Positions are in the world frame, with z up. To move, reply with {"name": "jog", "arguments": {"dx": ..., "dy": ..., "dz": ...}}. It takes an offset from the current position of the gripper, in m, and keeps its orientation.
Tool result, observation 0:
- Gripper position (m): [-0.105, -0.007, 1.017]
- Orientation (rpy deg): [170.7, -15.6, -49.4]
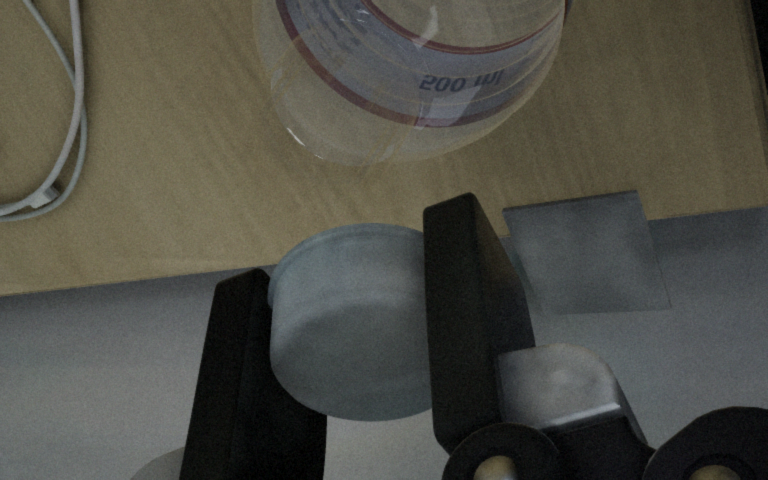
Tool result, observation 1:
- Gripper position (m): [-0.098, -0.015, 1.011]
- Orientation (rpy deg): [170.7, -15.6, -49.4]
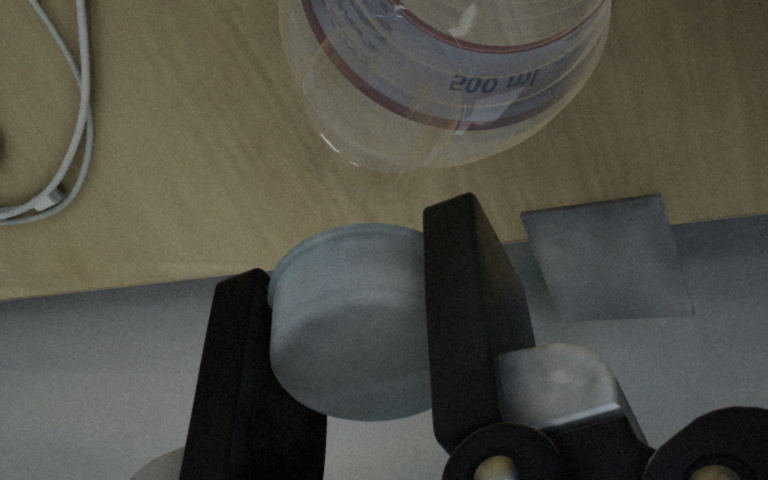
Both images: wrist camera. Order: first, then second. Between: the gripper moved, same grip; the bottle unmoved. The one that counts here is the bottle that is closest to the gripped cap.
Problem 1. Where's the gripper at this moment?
[-0.098, -0.015, 1.011]
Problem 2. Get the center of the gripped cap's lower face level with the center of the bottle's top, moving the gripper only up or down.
{"name": "jog", "arguments": {"dx": 0.000, "dy": 0.000, "dz": -0.021}}
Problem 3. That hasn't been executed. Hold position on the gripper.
{"name": "jog", "arguments": {"dx": 0.000, "dy": 0.000, "dz": 0.000}}
